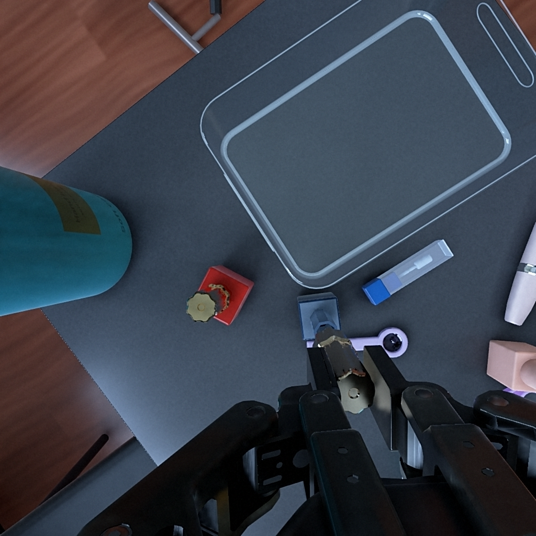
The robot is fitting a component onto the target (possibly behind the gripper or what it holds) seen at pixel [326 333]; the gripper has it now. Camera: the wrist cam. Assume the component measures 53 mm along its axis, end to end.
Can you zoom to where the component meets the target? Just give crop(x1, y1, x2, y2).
crop(270, 280, 370, 380)
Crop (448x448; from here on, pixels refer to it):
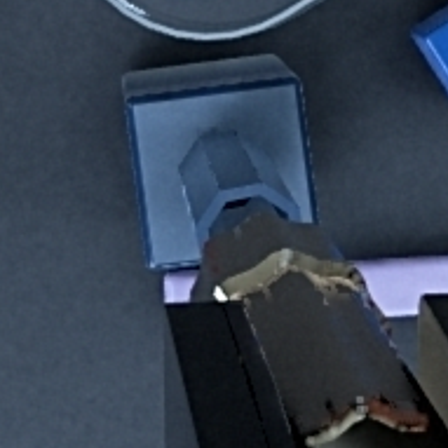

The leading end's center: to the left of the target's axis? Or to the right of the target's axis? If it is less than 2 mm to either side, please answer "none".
none

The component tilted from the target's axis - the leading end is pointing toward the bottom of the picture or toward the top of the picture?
up

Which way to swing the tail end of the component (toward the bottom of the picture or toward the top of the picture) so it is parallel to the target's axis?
up

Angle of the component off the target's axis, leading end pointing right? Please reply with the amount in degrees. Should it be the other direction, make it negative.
-4

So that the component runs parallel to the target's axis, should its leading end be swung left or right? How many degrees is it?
4° right

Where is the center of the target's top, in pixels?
x=251, y=238

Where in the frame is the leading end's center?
x=269, y=289

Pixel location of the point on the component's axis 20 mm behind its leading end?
x=302, y=357

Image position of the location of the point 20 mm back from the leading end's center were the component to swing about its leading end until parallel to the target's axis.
x=287, y=333

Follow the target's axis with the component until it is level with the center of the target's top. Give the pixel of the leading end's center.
x=247, y=237

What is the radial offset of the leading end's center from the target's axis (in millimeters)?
0.4
